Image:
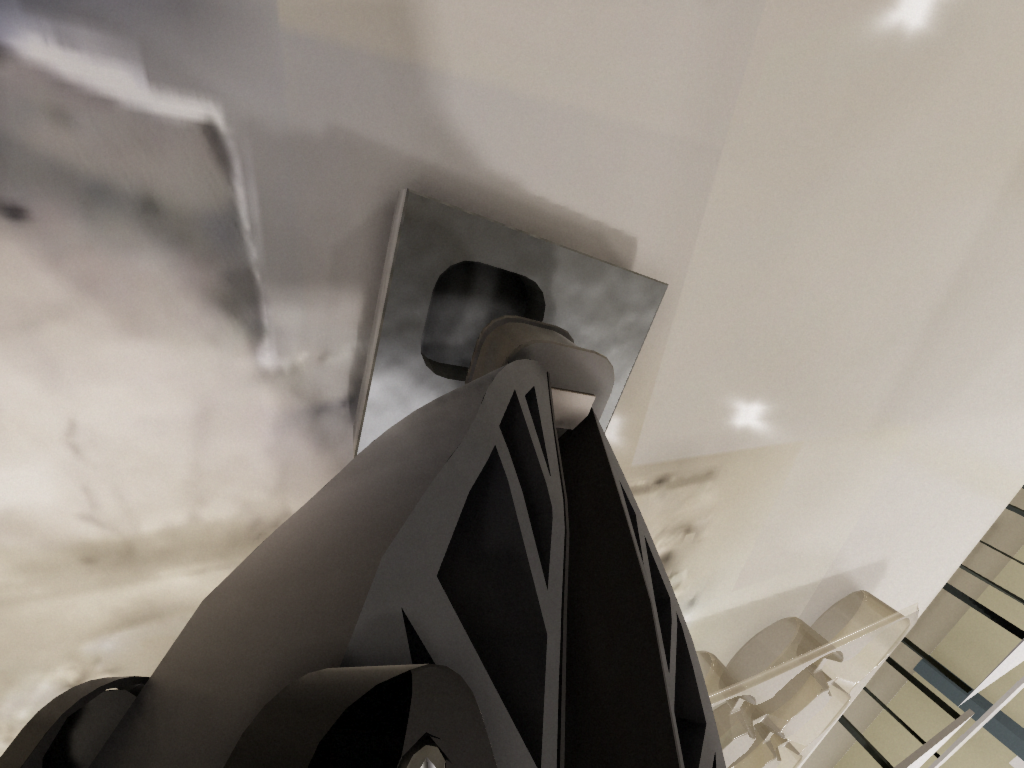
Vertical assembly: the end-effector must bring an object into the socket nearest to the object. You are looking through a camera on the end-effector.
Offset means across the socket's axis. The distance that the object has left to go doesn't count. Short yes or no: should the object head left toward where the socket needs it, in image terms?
Yes

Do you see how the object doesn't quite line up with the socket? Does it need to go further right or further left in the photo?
It needs to go further left.

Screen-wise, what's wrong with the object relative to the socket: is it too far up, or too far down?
It's too far down on the screen.

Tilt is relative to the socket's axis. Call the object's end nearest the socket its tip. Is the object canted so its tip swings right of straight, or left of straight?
Right

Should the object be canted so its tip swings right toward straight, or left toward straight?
Left
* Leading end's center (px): [520, 370]
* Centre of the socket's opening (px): [485, 328]
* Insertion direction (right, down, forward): [-0.36, -0.40, 0.84]
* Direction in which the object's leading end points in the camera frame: [-0.32, -0.41, 0.86]

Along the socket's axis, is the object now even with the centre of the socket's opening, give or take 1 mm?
No
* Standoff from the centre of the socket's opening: 11 mm
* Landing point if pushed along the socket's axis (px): [505, 356]
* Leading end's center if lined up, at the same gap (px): [499, 340]
